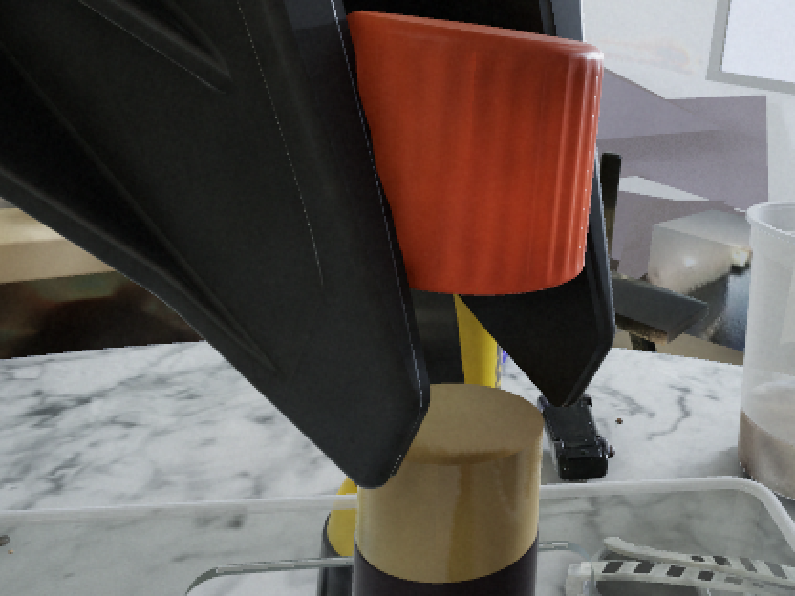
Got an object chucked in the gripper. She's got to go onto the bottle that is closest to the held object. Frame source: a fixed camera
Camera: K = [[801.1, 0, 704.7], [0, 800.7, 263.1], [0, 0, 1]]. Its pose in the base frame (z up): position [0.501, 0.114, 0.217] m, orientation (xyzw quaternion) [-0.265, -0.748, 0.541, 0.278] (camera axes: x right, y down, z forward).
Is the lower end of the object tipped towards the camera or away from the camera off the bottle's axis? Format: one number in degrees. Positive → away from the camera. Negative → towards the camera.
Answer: 1
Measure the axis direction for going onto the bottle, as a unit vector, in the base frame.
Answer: [0.00, 0.00, -1.00]
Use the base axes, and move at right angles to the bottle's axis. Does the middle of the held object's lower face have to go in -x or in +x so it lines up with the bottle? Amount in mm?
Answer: -x, 3.7 mm
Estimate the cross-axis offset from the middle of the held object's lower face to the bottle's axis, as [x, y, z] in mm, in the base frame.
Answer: [-3.7, -6.8, 0.0]
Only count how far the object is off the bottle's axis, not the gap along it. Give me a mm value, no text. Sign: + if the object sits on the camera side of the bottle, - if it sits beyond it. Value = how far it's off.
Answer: 7.7
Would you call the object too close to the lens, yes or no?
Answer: Yes
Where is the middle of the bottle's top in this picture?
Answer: [454, 419]
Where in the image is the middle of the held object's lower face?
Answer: [464, 254]
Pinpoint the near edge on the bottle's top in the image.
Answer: [452, 465]
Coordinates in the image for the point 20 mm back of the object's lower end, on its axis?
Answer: [478, 49]
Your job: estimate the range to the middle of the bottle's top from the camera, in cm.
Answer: 9.9 cm
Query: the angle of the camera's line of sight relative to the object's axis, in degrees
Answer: 73°
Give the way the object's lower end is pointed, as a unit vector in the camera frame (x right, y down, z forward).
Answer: [-0.15, 0.95, 0.28]
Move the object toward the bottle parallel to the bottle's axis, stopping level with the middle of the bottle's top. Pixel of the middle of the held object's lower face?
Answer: [454, 453]
